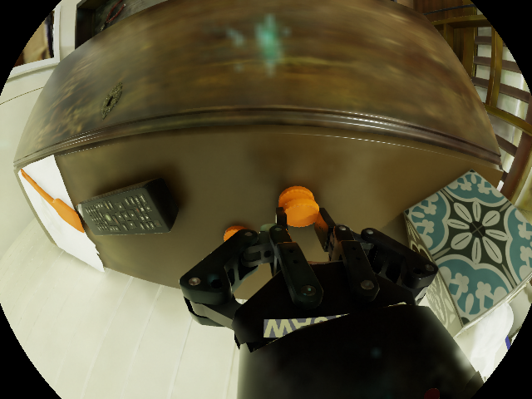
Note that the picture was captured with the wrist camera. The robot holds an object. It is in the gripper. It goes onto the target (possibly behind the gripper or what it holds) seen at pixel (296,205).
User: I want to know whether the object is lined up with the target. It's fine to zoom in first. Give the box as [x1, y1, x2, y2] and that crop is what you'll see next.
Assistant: [260, 160, 360, 260]
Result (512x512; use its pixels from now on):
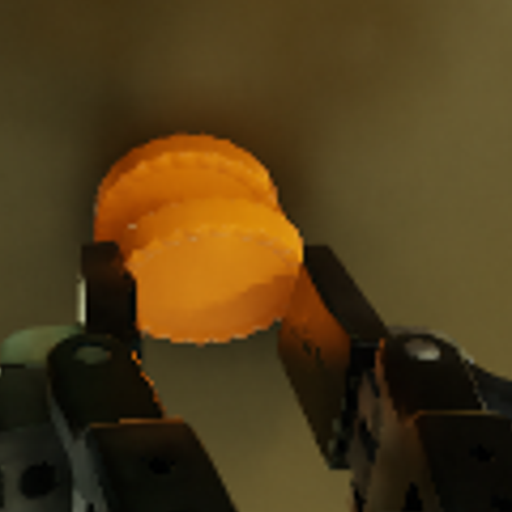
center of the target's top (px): (187,233)
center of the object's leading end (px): (206,258)
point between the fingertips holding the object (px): (202,297)
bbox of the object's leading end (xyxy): [111, 195, 301, 313]
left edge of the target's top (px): (94,241)
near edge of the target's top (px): (180,153)
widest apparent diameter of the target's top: 186 px
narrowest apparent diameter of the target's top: 151 px
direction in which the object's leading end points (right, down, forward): [0.02, -0.75, 0.66]
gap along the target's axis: 0.005 m
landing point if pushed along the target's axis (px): (204,240)

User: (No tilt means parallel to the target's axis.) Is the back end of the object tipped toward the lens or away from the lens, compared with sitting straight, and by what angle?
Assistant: Away from the lens, 15°

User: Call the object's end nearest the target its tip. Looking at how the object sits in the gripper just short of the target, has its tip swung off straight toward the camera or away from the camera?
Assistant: Its tip has swung 15° toward the camera.
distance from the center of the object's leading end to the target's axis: 0.003 m
